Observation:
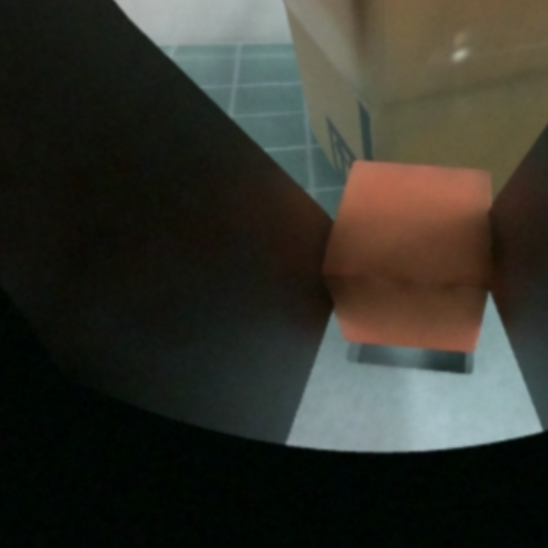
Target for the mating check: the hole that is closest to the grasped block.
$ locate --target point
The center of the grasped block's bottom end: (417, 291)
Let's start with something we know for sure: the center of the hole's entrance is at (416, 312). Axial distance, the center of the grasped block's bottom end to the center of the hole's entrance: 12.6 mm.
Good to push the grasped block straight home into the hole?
No. Tilt the grasped block's upper end 3 deg right and 3 deg away from the camera, pivoting on its lower end. Then push it straight in.

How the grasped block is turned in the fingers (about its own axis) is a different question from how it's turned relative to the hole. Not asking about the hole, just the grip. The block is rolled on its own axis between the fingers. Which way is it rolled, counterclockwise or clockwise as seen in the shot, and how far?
Clockwise, 8°

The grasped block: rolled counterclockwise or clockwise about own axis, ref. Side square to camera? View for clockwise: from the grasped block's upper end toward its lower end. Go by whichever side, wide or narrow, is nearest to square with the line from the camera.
Clockwise
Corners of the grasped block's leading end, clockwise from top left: (368, 239), (478, 248), (475, 354), (343, 342)
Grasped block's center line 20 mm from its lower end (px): (415, 252)
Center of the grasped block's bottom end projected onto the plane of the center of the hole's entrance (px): (415, 312)
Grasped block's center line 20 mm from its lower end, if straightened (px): (419, 248)
